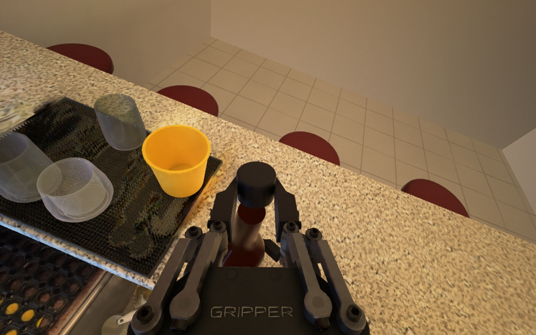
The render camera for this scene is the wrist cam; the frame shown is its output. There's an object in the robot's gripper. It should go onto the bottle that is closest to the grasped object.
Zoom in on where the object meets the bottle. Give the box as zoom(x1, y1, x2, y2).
zoom(180, 150, 290, 260)
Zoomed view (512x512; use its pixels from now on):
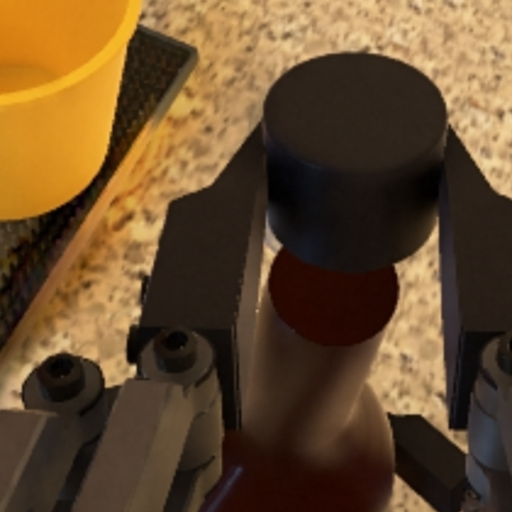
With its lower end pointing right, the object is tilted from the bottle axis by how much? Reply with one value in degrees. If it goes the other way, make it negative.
12
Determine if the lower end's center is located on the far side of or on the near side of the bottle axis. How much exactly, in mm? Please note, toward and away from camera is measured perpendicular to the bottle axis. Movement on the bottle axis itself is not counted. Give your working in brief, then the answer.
Lower end at (352, 206), bottle at (335, 281)
Gap along the axis ≈ 37.3 mm
Pushed straight on, it lands at (321, 297)
Its miss has a component of 19.1 px to the near side
Scale that way ≈ 4.35 px/mm
Offset = 19.1 / 4.35 = 4.4 mm
Final answer: 4.4 mm to the near side
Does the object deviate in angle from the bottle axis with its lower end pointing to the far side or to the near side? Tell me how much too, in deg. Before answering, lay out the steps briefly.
If it were straight, the object would be seen about 32° from end-on
It's seen about 44° from end-on
Its tail end leans 44 - 32 = 12° to the far side, so its lower end points to the near side
Final answer: 12° to the near side
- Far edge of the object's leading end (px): (375, 150)
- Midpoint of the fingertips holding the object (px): (355, 121)
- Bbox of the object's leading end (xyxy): [266, 148, 437, 272]
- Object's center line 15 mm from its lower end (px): (354, 144)
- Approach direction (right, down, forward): [-0.22, 0.60, 0.77]
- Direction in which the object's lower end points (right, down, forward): [-0.06, 0.78, 0.62]
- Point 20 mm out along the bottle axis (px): (352, 235)
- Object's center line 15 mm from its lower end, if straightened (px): (367, 161)
